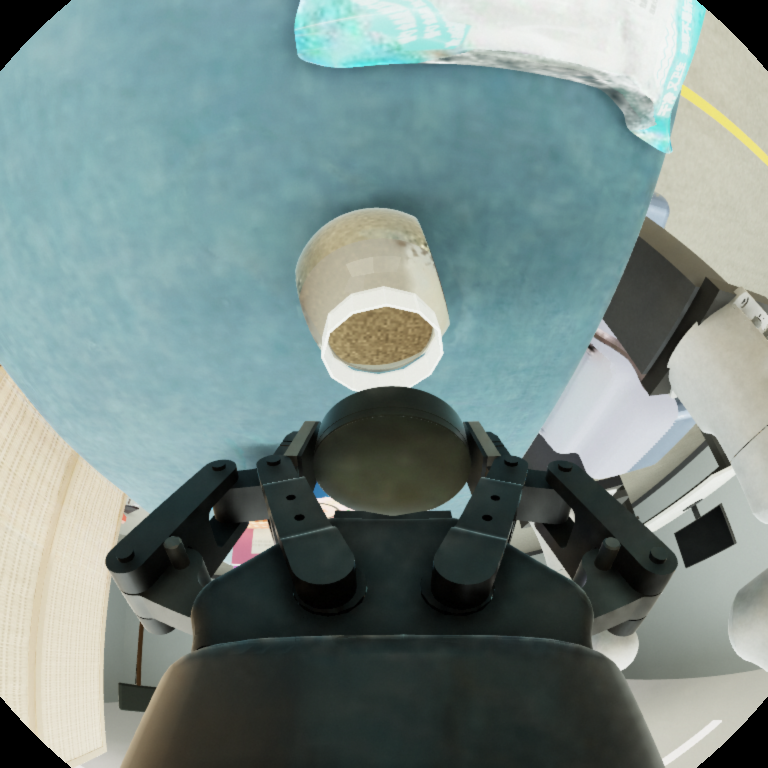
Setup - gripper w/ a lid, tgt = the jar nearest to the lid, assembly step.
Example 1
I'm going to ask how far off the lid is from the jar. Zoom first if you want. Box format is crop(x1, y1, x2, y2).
crop(260, 270, 550, 560)
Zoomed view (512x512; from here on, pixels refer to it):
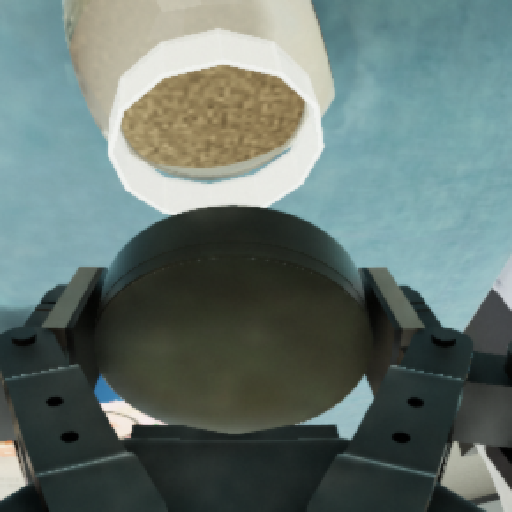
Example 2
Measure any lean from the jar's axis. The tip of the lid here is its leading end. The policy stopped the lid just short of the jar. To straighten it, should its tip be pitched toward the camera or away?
Its tip should be pitched toward the camera.
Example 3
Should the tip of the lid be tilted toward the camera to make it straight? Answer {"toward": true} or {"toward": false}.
{"toward": true}
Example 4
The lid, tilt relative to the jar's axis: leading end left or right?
Right
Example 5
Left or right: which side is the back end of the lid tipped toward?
Left
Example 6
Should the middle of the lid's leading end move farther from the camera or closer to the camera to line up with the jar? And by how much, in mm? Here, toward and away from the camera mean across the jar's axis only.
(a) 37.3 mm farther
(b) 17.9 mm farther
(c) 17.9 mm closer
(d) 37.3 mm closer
c
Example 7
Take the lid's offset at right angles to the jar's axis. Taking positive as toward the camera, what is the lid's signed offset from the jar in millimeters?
-17.9 mm
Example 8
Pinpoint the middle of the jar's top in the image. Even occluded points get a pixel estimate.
[217, 149]
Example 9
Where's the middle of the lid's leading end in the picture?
[232, 309]
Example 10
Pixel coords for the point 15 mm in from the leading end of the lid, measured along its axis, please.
[232, 355]
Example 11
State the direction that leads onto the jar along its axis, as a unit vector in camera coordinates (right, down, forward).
[-0.09, -0.75, 0.66]
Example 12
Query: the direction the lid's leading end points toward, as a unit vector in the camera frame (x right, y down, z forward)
[0.02, -0.58, 0.81]
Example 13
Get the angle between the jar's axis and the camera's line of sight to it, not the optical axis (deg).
44 degrees
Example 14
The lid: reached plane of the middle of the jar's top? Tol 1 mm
No
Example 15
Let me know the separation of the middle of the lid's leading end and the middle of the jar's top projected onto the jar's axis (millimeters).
38.7 mm
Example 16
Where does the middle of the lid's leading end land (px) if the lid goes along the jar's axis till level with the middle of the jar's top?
[219, 194]
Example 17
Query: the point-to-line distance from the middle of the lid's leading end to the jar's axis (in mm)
17.9 mm
